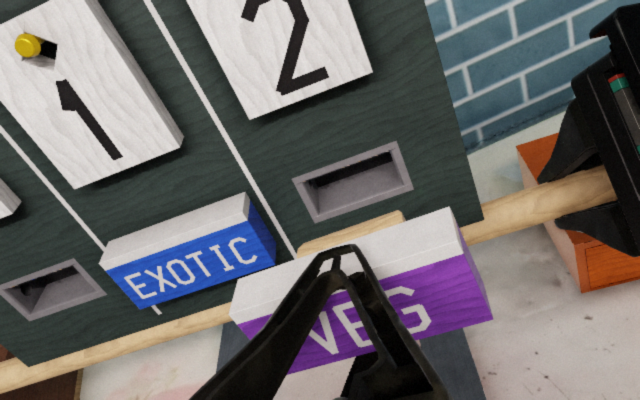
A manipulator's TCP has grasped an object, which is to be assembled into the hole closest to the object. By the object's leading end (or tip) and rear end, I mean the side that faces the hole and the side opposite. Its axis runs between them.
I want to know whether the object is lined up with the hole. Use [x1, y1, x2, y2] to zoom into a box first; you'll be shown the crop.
[150, 10, 500, 360]
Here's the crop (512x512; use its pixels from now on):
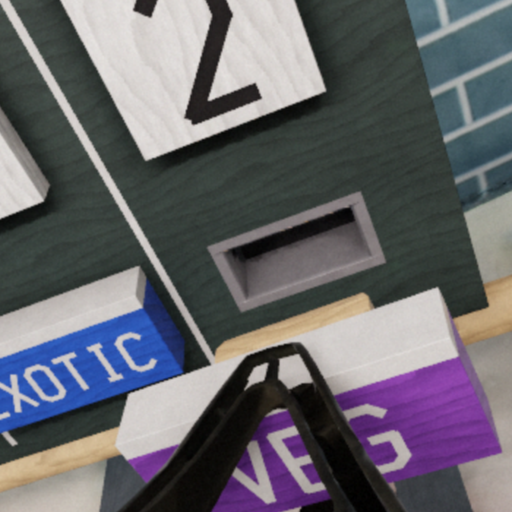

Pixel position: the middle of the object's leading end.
(304, 339)

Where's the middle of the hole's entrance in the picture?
(297, 254)

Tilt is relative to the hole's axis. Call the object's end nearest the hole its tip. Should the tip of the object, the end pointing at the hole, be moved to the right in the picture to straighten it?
No

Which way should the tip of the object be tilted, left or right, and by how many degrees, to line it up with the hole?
Left, 6 degrees

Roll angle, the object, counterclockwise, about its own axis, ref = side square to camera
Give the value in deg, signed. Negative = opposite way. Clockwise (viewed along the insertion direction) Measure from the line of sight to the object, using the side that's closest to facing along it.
+24

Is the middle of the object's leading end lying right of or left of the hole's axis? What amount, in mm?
2 mm left

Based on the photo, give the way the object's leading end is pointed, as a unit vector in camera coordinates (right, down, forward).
[0.06, -0.58, 0.81]

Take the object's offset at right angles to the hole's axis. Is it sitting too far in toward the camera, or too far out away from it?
Too far in toward the camera

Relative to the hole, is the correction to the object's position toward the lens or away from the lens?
Away from the lens

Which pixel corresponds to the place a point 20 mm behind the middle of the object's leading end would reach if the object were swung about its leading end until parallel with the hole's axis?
(313, 395)

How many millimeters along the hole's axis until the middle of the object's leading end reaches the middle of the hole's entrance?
54 mm

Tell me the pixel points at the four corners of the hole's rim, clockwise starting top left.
(223, 252), (351, 206), (370, 257), (247, 299)

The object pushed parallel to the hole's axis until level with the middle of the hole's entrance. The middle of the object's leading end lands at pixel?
(287, 226)

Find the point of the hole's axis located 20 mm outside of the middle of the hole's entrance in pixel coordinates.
(303, 292)

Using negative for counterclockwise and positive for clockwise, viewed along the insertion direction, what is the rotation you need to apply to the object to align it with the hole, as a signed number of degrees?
+5°

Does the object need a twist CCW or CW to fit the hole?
It needs a 5° twist CW.

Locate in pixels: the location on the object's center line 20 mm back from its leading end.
(304, 395)

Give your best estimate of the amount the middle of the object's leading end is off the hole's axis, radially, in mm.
11
